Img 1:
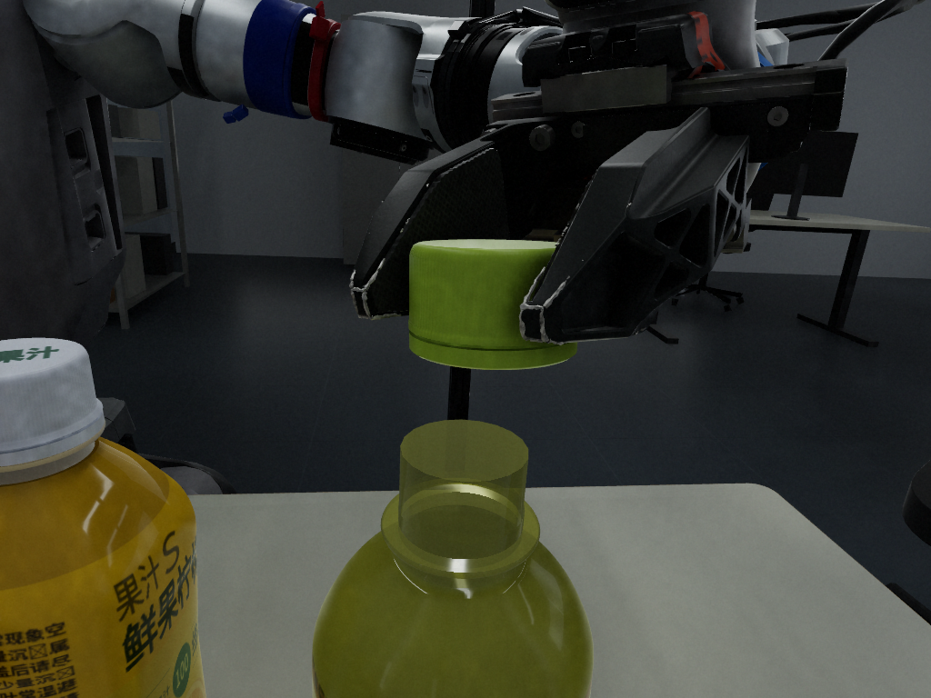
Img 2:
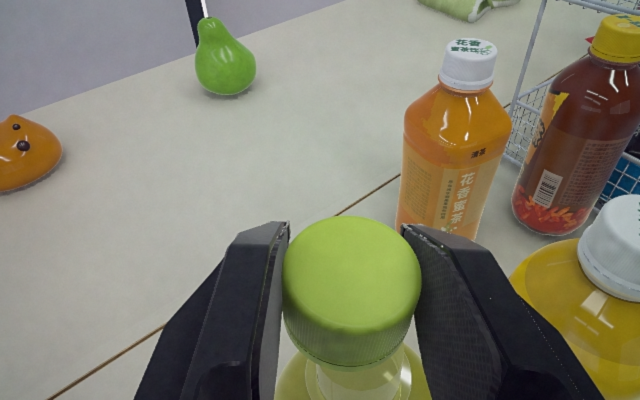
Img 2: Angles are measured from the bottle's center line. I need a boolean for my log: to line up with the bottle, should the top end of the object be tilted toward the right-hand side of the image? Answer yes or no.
no
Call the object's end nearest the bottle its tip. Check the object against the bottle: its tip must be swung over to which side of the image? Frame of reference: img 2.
Right
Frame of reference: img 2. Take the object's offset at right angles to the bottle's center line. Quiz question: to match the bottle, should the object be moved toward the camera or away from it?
Away from it
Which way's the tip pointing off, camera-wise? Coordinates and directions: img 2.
Away from the camera.
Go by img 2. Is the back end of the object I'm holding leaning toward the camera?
Yes.
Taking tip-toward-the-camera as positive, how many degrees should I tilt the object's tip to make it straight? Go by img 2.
2.4 degrees
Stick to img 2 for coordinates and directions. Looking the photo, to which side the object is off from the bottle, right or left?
Left
